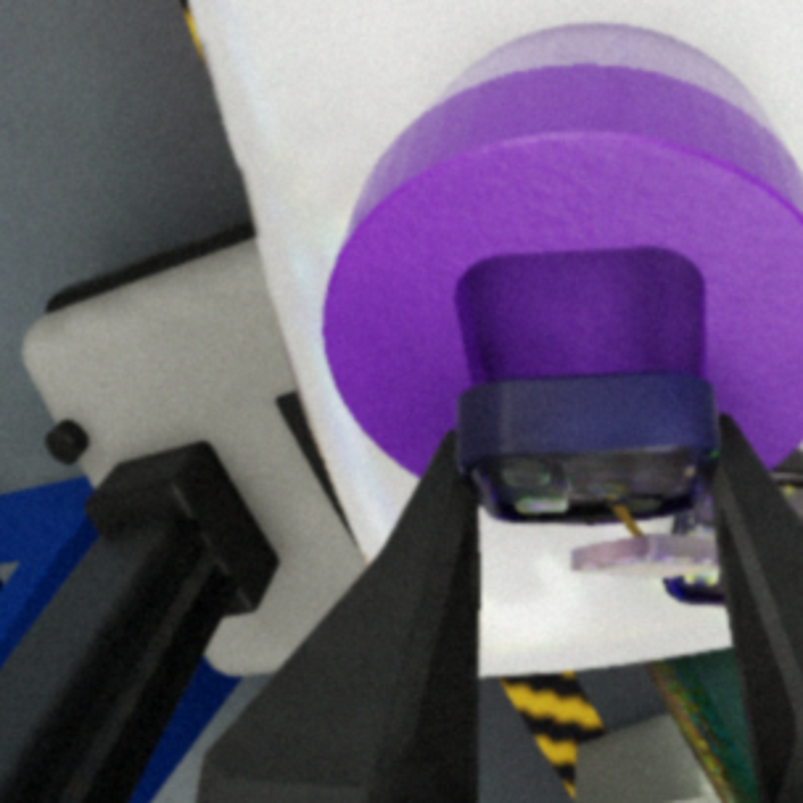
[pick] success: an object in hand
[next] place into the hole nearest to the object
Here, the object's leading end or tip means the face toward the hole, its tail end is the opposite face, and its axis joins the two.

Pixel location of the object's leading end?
(589, 421)
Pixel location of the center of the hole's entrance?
(586, 365)
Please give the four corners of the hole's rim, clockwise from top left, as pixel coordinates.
(445, 256), (705, 242), (707, 453), (489, 464)
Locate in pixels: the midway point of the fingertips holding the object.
(590, 443)
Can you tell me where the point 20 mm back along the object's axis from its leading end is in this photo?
(595, 536)
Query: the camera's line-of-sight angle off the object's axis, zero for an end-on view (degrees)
72.6°
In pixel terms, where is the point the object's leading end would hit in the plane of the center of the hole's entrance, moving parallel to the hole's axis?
(588, 366)
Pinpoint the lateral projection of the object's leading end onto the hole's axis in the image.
(587, 420)
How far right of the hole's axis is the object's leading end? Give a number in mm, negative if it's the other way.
+0.4
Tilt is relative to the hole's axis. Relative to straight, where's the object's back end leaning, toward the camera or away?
It's leaning away from the camera.
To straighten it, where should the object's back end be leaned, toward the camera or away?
It should be leaned toward the camera.
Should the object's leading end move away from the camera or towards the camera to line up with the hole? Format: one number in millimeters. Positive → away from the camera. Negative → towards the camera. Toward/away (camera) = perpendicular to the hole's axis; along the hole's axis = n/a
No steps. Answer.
-0.2
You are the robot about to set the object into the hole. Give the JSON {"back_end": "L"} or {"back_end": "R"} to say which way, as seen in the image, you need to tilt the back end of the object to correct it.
{"back_end": "L"}
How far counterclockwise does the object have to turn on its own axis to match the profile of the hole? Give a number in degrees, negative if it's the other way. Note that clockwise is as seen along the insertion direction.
+1.8
